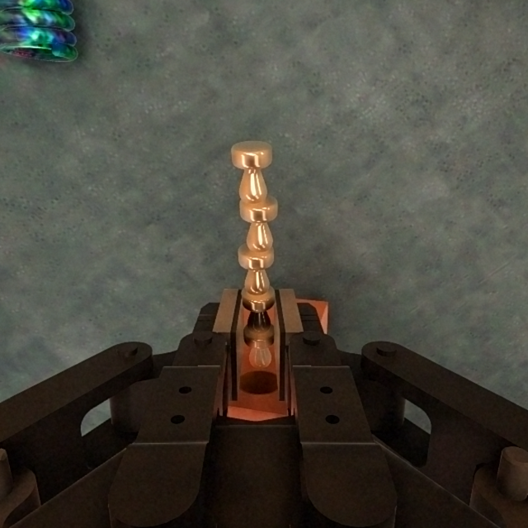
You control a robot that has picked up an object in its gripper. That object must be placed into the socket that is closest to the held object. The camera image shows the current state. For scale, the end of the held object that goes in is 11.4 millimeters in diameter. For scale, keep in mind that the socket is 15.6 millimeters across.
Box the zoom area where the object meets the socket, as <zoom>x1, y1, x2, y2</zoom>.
<zoom>170, 250, 370, 450</zoom>
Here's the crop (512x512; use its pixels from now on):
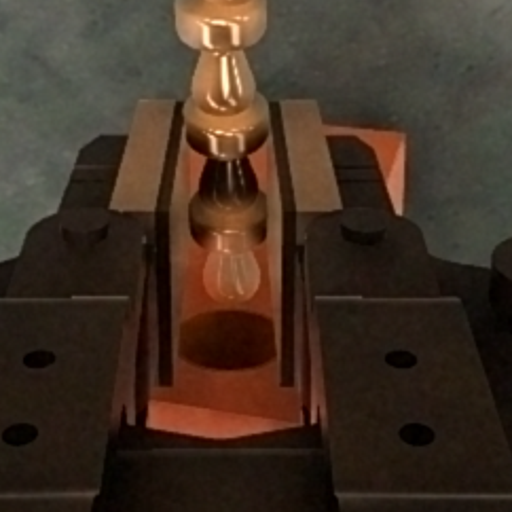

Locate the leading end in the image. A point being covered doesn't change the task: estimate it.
(231, 290)

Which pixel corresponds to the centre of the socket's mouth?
(230, 339)

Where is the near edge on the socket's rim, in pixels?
(230, 370)

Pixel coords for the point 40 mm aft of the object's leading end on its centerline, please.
(223, 60)

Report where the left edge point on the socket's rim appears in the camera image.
(176, 339)

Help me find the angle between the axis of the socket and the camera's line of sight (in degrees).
58°

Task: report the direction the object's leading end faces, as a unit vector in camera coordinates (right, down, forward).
[0.02, 0.85, 0.52]

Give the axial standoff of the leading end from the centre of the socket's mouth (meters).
0.0059 m

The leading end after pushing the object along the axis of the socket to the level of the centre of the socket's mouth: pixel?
(232, 325)

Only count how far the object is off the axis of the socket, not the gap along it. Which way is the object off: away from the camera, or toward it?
away

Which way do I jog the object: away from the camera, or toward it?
toward

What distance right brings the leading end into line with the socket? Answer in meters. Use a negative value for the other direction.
-0.0003

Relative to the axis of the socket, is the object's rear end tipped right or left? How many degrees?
Left, 1°

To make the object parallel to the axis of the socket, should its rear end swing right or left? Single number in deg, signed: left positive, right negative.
-1

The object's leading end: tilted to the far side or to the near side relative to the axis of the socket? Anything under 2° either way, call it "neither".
Far side

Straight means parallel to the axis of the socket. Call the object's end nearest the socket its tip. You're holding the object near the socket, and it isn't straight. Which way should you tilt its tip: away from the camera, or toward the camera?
toward

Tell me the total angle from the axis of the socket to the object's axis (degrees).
14°
